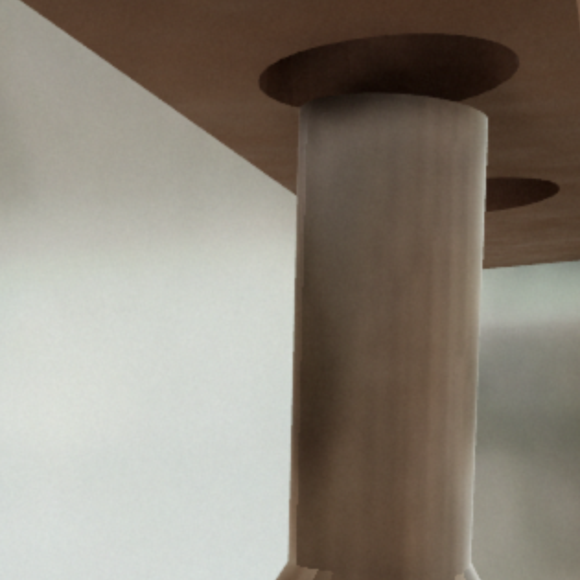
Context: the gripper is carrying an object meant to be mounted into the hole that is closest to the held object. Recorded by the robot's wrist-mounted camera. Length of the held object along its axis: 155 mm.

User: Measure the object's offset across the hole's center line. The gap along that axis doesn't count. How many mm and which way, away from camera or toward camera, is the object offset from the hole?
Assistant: 1.8 mm away from the camera.
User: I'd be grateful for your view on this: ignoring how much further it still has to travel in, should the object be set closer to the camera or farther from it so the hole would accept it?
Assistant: closer
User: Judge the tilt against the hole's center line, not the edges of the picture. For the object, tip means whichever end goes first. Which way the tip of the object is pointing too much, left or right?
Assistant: It points too much to the right.
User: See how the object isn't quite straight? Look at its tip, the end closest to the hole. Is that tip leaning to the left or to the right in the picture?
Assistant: Right
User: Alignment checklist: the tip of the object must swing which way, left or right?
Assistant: left
